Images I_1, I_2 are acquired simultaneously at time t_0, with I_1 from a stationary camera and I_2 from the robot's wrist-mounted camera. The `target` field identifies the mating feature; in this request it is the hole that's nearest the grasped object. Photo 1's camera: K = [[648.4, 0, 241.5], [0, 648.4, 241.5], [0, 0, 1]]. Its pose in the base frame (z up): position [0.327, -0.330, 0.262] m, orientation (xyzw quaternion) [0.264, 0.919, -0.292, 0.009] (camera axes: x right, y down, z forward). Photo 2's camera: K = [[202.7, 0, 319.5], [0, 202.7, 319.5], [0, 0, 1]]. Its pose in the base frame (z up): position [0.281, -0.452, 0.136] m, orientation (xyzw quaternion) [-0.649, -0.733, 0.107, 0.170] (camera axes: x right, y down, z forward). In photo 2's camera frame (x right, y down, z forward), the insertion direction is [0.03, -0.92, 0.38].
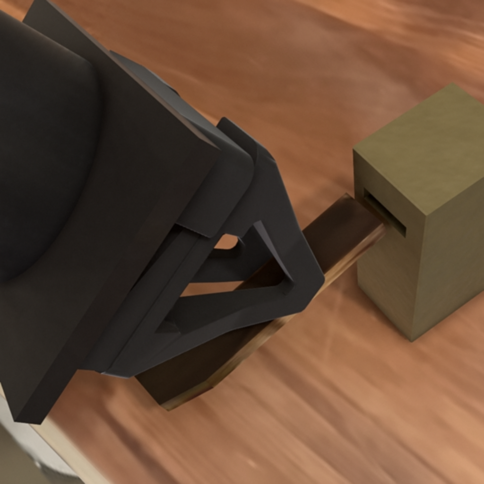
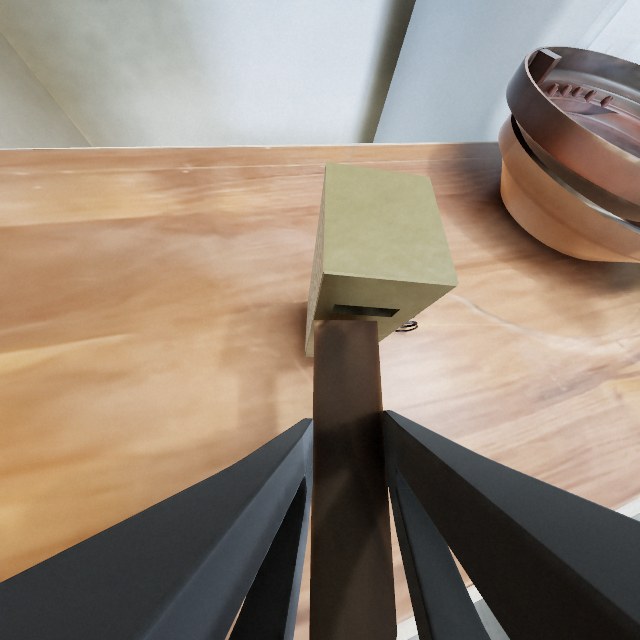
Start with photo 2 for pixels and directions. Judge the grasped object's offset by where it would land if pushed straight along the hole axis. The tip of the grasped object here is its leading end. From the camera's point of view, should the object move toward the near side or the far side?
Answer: Toward the near side.
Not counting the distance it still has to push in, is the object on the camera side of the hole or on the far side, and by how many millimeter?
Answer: On the far side, 1.8 mm.
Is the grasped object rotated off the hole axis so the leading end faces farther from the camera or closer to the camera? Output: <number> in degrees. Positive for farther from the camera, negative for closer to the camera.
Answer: -10.9
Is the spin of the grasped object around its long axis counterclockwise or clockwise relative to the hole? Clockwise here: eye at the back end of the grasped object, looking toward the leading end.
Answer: counterclockwise
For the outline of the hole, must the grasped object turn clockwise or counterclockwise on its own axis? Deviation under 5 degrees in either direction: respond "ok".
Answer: clockwise
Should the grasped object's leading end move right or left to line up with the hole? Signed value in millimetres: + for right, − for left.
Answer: +6.7
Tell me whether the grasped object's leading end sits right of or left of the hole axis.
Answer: left
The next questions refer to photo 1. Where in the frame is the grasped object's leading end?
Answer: (367, 211)
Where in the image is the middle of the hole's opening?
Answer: (384, 212)
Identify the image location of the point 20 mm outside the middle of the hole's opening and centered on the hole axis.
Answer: (337, 244)
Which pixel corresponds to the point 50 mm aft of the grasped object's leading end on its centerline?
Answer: (258, 306)
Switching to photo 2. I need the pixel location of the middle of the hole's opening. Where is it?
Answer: (364, 311)
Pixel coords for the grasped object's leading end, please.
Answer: (345, 321)
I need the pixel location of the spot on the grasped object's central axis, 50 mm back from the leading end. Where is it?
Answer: (348, 487)
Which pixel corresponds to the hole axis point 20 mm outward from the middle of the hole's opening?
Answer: (368, 371)
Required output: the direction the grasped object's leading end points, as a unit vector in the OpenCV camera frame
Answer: [0.01, -0.98, 0.20]
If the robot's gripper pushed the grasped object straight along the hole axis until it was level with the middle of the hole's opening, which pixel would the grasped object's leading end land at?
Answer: (344, 314)
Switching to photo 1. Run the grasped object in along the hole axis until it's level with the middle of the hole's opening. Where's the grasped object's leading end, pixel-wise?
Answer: (373, 207)
